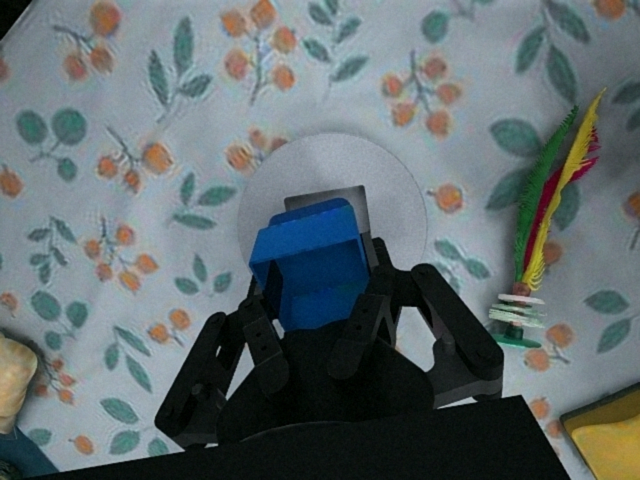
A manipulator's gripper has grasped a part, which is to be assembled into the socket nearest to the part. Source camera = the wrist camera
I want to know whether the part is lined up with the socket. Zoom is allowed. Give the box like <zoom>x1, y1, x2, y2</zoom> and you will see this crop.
<zoom>250, 120, 430, 300</zoom>
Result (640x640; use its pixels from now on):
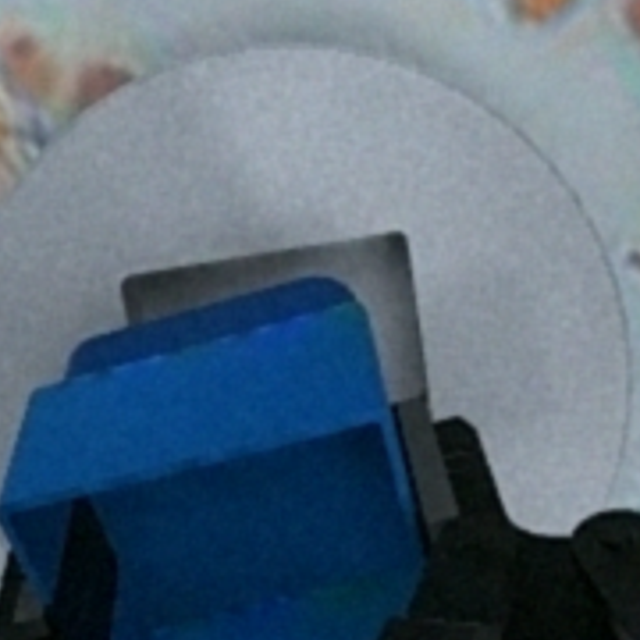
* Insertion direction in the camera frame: [0.09, -0.18, 0.98]
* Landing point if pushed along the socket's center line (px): [249, 418]
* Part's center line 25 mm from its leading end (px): [244, 505]

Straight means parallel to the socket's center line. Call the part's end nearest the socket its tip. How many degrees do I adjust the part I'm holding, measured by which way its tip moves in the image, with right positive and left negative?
5.8°

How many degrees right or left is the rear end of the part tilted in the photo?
5.8° right.
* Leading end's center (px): [242, 431]

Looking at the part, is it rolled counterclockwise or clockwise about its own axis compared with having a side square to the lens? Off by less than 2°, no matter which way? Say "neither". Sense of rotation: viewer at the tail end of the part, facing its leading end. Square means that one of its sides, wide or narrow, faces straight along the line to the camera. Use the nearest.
Counterclockwise

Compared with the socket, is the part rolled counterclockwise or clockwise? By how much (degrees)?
6.2° counterclockwise

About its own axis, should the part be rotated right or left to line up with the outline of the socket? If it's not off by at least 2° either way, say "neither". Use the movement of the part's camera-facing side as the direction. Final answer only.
Right

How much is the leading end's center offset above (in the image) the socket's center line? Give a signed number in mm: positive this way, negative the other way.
-5

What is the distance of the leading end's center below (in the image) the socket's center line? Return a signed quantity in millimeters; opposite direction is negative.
5
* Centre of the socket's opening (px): [283, 397]

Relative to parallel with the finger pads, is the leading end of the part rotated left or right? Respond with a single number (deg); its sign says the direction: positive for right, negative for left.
-0.2

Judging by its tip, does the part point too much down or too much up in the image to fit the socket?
up

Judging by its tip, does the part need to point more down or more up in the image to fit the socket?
down
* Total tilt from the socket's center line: 22.6°
